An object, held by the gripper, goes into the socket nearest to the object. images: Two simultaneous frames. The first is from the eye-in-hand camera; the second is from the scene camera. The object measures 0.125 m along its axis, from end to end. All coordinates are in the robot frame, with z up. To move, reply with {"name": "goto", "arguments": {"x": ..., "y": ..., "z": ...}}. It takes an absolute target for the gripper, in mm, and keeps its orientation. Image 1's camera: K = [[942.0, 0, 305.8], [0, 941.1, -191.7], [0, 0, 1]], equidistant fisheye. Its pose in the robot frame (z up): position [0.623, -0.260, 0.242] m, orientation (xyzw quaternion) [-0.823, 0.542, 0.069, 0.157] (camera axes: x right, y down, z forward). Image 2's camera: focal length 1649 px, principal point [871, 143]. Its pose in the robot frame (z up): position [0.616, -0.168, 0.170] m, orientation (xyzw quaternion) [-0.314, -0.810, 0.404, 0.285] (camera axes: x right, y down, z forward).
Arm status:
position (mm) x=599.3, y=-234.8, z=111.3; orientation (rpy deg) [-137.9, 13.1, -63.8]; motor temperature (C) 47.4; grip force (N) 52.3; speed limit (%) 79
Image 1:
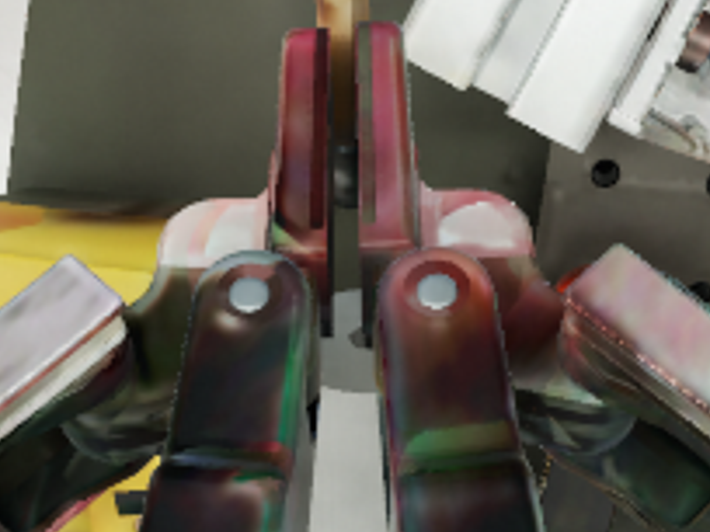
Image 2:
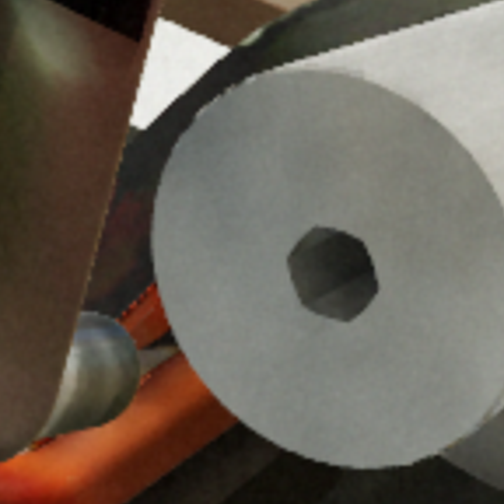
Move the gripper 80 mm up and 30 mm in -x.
{"name": "goto", "arguments": {"x": 569.3, "y": -234.8, "z": 191.3}}
